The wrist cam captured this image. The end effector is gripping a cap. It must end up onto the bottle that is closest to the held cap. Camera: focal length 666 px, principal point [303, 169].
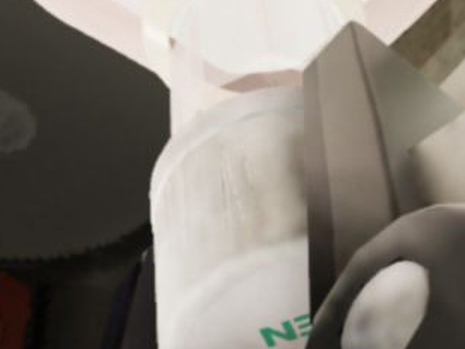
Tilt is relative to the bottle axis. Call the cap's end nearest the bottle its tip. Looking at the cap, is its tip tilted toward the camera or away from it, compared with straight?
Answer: away

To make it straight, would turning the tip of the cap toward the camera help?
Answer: Yes

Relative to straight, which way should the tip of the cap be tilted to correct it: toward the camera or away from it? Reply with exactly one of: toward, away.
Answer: toward

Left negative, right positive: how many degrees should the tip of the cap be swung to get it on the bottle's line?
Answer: 1.7°

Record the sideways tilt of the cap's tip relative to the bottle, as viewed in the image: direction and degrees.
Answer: Left, 1.7°

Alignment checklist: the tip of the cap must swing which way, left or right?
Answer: right

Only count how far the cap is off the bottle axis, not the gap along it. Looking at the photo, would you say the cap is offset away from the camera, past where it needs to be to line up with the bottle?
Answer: Yes
